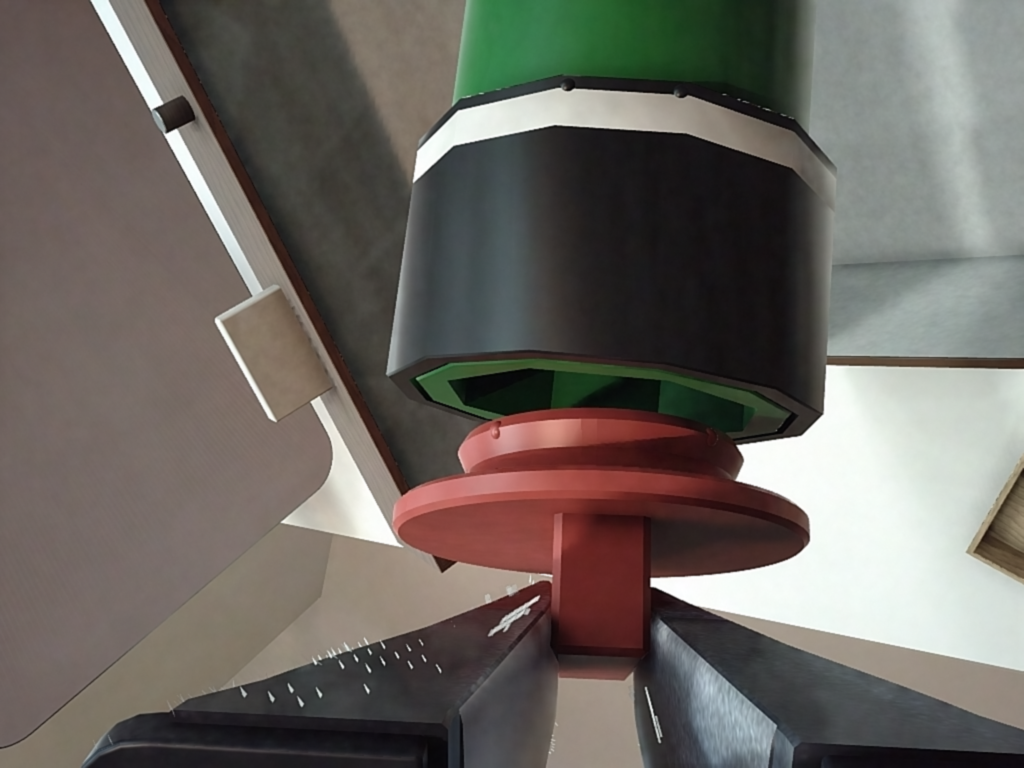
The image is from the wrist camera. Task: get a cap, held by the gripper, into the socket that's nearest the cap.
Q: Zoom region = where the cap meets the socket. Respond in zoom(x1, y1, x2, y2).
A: zoom(350, 138, 980, 768)
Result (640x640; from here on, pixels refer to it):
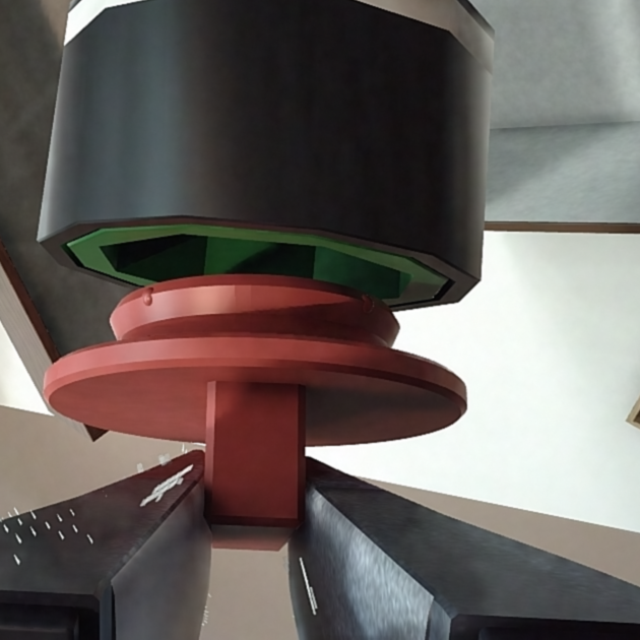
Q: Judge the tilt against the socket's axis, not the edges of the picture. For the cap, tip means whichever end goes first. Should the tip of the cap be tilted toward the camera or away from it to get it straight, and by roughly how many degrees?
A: Toward the camera, 7°
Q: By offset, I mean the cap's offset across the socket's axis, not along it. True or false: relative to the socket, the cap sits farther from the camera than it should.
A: True
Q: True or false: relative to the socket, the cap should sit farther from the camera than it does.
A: False
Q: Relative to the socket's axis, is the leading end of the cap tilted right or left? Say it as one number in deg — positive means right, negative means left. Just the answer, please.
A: -4
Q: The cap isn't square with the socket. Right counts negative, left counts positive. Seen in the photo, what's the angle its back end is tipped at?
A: -4°
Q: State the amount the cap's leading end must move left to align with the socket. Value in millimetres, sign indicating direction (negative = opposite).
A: 0.6
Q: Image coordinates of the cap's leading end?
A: (253, 316)
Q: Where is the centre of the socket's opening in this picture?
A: (253, 273)
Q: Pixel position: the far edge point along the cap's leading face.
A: (251, 351)
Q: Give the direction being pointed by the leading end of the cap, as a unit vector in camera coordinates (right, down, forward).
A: [0.05, -0.94, 0.33]
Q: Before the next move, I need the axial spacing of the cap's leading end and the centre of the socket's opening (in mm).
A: 5.8
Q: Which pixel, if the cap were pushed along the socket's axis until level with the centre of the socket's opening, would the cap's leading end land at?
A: (257, 277)
